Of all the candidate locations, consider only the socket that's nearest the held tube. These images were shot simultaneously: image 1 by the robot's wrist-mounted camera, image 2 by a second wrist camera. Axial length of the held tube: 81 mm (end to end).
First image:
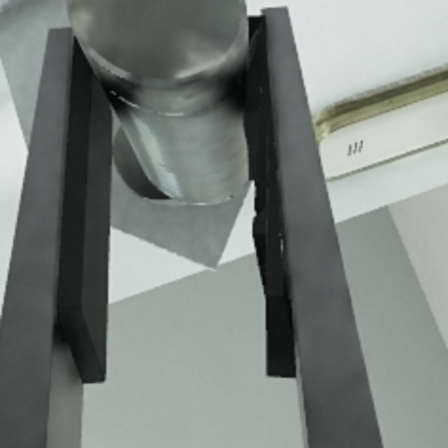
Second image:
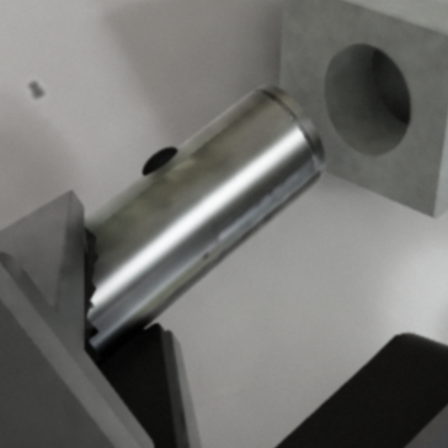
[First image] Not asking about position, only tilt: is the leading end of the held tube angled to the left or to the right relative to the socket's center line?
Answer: Right
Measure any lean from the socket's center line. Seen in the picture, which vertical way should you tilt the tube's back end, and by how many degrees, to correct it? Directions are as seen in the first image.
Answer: Down, 17°
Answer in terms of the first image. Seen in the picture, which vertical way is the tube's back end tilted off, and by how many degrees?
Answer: Up, 17°
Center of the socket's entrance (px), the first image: (167, 155)
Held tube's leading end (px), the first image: (195, 156)
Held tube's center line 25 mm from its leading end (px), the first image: (189, 120)
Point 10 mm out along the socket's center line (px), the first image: (175, 157)
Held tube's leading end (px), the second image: (291, 134)
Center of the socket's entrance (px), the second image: (366, 101)
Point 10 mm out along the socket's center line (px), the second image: (338, 117)
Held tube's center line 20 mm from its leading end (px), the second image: (212, 193)
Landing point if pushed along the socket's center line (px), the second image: (362, 94)
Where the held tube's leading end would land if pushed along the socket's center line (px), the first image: (174, 153)
